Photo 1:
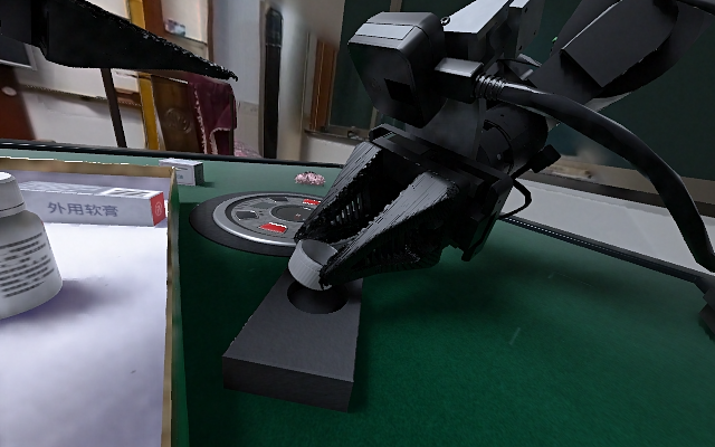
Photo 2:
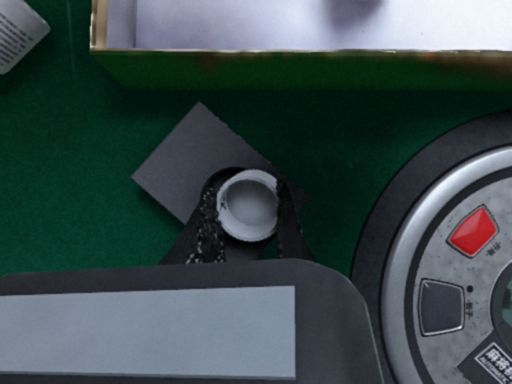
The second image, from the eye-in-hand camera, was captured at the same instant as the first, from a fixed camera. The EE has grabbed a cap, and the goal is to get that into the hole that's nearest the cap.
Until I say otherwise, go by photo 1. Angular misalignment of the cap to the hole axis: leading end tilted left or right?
Left

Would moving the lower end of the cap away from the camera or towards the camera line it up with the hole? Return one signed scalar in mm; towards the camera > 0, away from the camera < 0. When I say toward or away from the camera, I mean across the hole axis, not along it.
8.0
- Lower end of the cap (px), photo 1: (311,273)
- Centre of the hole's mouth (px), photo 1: (318,292)
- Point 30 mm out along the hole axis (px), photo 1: (324,247)
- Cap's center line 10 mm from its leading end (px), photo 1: (318,260)
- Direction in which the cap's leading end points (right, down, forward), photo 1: [-0.50, 0.82, 0.27]
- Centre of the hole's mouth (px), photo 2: (235,201)
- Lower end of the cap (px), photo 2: (254,199)
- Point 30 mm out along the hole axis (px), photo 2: (231,201)
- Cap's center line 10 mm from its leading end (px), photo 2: (250,205)
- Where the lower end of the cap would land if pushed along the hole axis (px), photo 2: (254,199)
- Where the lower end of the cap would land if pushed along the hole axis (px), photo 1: (309,283)

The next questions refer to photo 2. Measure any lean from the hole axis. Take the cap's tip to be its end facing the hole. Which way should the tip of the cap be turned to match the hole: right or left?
Left
